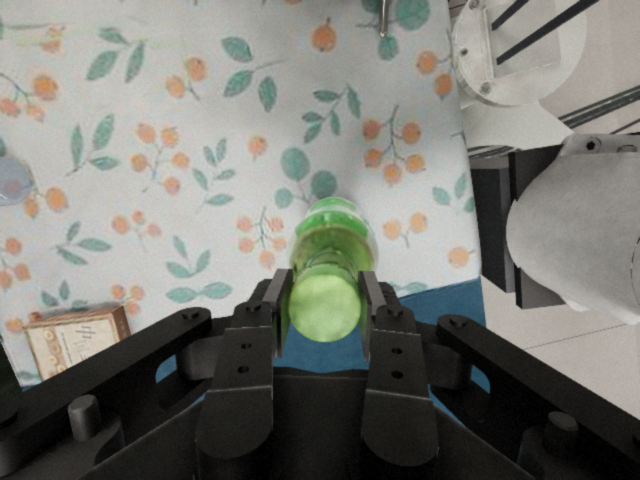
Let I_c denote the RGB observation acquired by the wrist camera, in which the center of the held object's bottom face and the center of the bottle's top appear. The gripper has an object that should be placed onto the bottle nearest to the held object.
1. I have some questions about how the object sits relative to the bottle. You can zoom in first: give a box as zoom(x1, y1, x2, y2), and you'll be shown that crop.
zoom(270, 220, 410, 360)
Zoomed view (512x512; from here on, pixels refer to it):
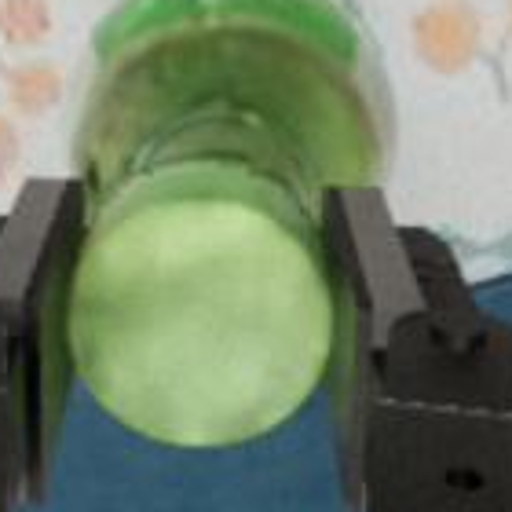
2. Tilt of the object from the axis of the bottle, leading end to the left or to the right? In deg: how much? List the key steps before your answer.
Leading end at (202, 272)
10 mm back along its center line: (200, 303)
If it were straight, that would be at (199, 303)
The difference has a component of 1.1 px to the right
At about 8.68 px/mm, that's 1.1 / 8.68 = 0.1 mm
Its back end leans asin(0.1 / 10) = 1° that way, so its leading end points to the left
Answer: Left, 1°
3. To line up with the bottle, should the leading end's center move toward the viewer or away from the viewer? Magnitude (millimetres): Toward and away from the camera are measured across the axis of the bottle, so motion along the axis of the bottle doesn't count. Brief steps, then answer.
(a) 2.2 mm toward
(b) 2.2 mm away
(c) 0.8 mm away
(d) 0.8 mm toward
Leading end at (202, 272), bottle at (219, 238)
Gap along the axis ≈ 19.4 mm
Pushed straight on, it lands at (207, 222)
Its miss has a component of 15.0 px toward the viewer
Scale that way ≈ 6.9 px/mm
Offset = 15.0 / 6.9 = 2.2 mm
Answer: b
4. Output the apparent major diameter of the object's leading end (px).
247 px
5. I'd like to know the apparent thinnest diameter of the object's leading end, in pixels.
233 px
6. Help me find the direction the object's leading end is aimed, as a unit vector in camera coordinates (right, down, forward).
[0.04, -0.20, 0.98]
